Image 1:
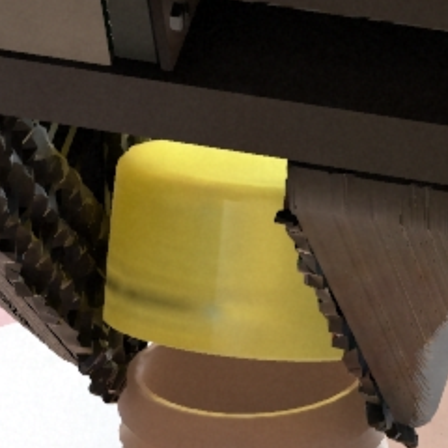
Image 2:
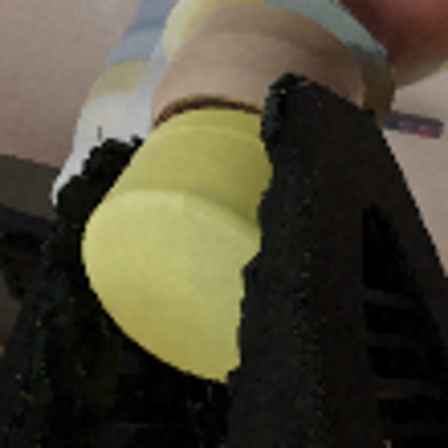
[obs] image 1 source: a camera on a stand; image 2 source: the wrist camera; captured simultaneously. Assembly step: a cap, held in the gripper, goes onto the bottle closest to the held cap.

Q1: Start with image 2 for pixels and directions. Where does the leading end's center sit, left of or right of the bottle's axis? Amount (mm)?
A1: 3.3 mm right

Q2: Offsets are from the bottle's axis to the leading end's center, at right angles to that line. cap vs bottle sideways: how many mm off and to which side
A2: 3.3 mm, right

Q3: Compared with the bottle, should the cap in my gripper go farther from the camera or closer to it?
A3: It should go closer to the camera.

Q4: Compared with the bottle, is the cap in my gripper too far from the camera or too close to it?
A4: It's too far from the camera.

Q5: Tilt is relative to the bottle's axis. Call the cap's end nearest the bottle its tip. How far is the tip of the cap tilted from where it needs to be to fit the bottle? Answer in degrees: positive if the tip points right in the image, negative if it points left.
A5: +7.9°

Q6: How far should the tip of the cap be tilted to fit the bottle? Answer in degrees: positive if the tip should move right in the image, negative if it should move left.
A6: -7.9°

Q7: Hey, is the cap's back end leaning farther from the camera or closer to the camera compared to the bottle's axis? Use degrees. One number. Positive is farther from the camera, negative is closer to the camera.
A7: -10.9

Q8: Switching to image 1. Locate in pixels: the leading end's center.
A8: (253, 328)

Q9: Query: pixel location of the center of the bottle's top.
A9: (250, 369)

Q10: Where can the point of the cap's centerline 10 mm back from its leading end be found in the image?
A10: (261, 229)

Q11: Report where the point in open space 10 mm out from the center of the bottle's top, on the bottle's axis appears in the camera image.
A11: (247, 277)

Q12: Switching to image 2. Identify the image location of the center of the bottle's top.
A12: (239, 159)

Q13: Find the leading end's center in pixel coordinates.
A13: (248, 208)

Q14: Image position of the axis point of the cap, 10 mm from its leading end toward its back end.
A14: (215, 260)

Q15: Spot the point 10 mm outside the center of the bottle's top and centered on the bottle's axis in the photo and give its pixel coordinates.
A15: (213, 220)

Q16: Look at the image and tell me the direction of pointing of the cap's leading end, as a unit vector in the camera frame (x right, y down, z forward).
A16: [0.44, -0.61, 0.66]

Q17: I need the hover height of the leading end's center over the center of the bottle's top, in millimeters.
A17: 5.9

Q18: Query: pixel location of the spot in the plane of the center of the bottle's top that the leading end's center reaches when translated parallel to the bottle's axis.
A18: (262, 172)

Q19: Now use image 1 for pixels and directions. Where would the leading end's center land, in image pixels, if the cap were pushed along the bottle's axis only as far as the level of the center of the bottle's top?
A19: (255, 382)

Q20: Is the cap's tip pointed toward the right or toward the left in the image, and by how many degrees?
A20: Toward the left, 6.8°

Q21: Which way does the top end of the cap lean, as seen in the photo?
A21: Right

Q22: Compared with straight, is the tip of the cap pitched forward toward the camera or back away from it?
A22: The tip is pitched forward toward the camera.

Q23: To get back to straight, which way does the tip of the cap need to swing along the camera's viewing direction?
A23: Away from the camera
